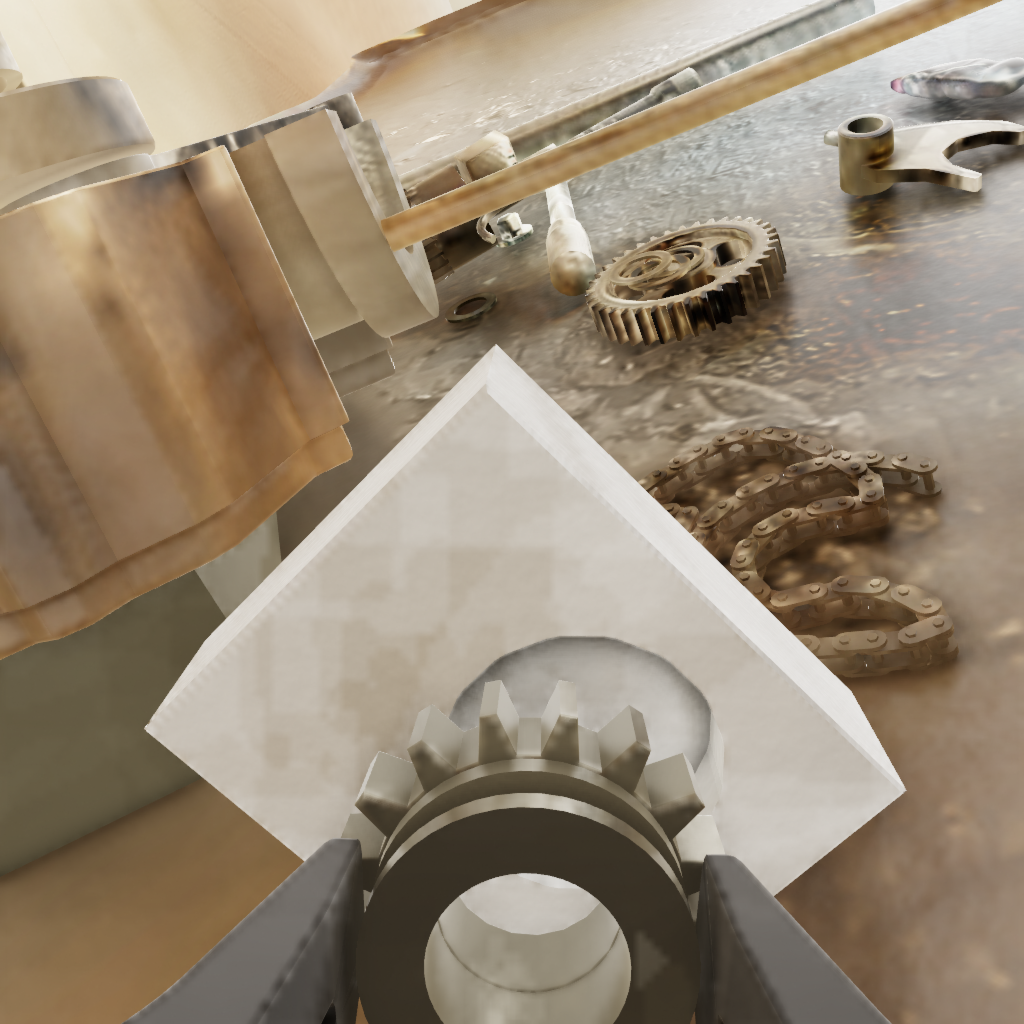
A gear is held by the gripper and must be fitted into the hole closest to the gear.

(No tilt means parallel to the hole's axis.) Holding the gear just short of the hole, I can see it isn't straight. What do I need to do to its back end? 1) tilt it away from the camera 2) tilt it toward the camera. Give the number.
1
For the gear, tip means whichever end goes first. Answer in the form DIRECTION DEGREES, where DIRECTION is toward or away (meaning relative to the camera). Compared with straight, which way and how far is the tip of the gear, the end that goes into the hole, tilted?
away 8
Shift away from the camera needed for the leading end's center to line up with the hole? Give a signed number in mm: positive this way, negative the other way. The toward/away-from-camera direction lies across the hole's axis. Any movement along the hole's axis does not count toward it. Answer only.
10.6
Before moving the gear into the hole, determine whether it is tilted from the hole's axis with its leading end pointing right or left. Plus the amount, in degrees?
0°
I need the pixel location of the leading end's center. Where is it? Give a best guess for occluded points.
(530, 854)
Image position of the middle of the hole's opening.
(580, 767)
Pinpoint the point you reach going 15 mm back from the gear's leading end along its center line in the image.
(528, 928)
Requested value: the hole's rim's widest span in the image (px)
287
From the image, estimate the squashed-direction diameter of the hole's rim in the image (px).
252
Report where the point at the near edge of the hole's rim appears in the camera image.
(579, 634)
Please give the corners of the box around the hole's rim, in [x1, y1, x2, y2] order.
[438, 636, 724, 888]
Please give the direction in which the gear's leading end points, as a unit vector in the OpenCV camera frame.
[0.03, -0.17, 0.99]
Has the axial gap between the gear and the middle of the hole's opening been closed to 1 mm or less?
No
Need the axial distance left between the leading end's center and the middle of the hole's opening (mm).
36.5
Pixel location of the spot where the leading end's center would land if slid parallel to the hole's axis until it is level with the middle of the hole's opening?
(534, 697)
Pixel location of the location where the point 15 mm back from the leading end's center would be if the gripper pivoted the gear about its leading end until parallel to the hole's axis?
(528, 948)
